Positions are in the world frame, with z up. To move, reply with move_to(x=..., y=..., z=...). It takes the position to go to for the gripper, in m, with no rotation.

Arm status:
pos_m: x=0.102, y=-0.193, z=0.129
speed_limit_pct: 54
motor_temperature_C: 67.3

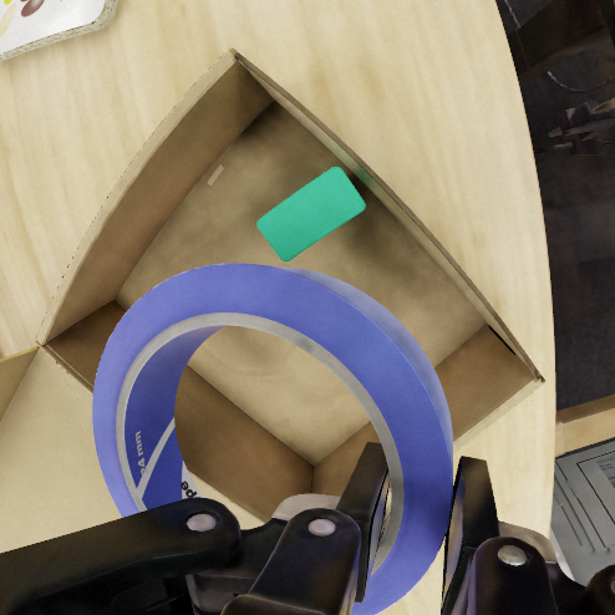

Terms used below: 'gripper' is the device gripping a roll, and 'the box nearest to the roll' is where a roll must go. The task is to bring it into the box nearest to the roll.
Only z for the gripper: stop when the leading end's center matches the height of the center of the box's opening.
move_to(x=0.102, y=-0.193, z=0.088)
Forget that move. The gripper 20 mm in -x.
move_to(x=0.082, y=-0.193, z=0.129)
